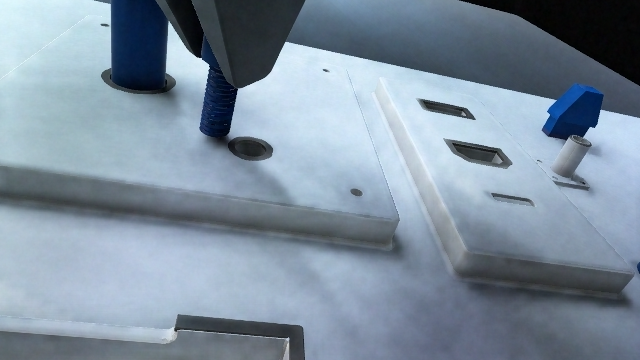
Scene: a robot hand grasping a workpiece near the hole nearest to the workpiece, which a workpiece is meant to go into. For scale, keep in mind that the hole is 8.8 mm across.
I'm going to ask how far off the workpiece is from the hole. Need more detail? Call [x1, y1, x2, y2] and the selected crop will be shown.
[120, 30, 290, 200]
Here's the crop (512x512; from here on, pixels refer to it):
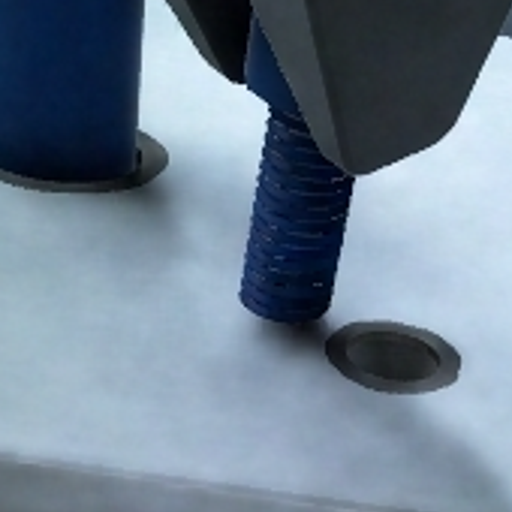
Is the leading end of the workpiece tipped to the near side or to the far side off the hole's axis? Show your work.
If it were straight, the workpiece would be seen about 61° from end-on
It's seen about 58° from end-on
Its rear end leans 61 - 58 = 3° to the near side, so its leading end points to the far side
=> far side
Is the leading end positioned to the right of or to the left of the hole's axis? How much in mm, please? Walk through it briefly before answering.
Leading end at (284, 299), hole at (393, 355)
Gap along the axis ≈ 2.2 mm
Pushed straight in, it lands at (282, 320)
Its miss has a component of 115.6 px left
Scale that way ≈ 11.03 px/mm
Offset = 115.6 / 11.03 = 10.5 mm
=> 10.5 mm left
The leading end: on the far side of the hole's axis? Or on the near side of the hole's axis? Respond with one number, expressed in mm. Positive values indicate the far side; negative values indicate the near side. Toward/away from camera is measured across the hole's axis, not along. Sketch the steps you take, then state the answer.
Leading end at (284, 299), hole at (393, 355)
Gap along the axis ≈ 2.2 mm
Pushed straight in, it lands at (282, 320)
Its miss has a component of 17.0 px to the far side
Scale that way ≈ 5.37 px/mm
Offset = 17.0 / 5.37 = 3.2 mm
=> 3.2
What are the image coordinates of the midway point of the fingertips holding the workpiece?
(310, 105)
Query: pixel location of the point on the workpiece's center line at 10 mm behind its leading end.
(302, 204)
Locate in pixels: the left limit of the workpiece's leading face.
(238, 290)
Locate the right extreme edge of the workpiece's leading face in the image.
(330, 309)
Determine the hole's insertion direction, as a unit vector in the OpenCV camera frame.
[-0.23, 0.81, 0.53]
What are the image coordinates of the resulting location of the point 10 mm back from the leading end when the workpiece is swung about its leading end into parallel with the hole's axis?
(297, 200)
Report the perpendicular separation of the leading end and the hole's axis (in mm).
10.9
